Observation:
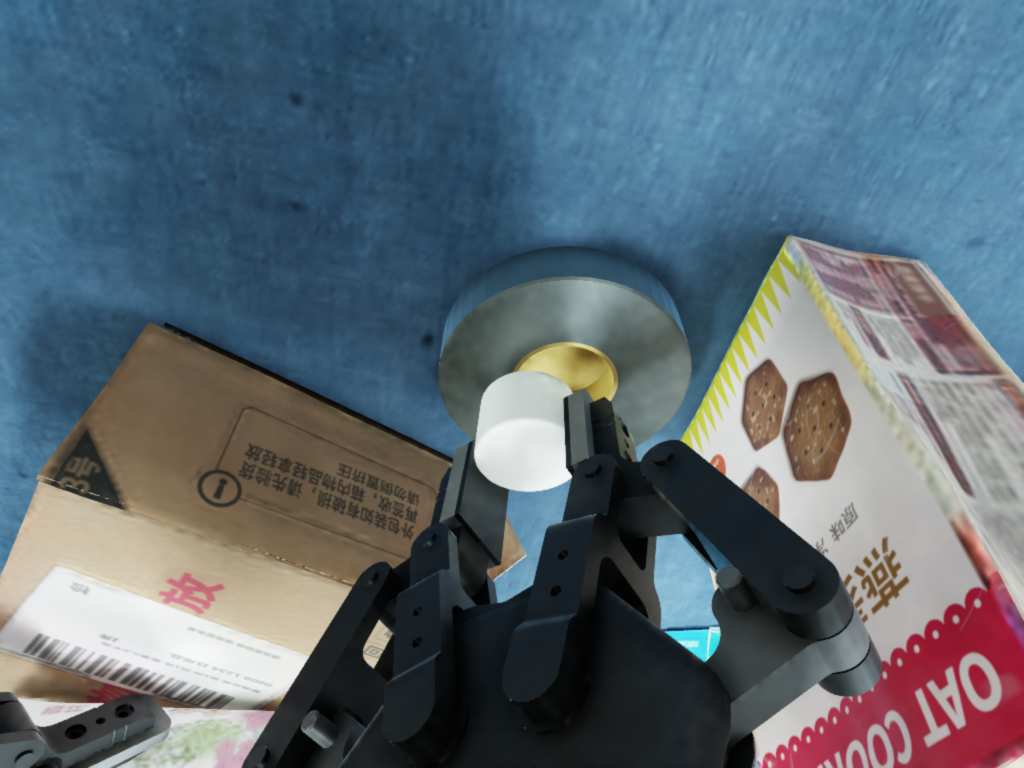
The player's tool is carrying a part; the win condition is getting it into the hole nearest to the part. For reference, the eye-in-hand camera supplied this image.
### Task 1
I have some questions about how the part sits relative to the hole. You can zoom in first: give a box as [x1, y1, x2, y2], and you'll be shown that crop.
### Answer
[370, 190, 710, 530]
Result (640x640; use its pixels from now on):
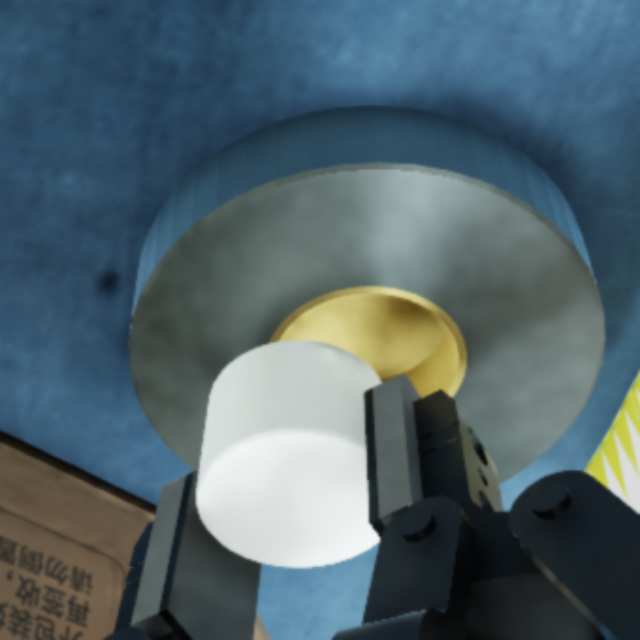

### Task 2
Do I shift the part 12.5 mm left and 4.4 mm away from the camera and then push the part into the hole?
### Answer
Not yet. That move goes the wrong way. Shift the part 12.5 mm right and 4.4 mm away from the camera. Then push it straight in.
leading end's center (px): (297, 404)
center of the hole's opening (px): (365, 365)
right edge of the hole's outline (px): (458, 361)
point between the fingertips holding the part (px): (309, 490)
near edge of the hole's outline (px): (363, 293)
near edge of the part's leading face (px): (292, 337)
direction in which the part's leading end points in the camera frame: [0.00, -0.68, 0.74]
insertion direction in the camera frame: [0.00, -0.67, 0.74]
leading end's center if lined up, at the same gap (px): (369, 418)
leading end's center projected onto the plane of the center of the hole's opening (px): (296, 351)
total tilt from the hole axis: 1°
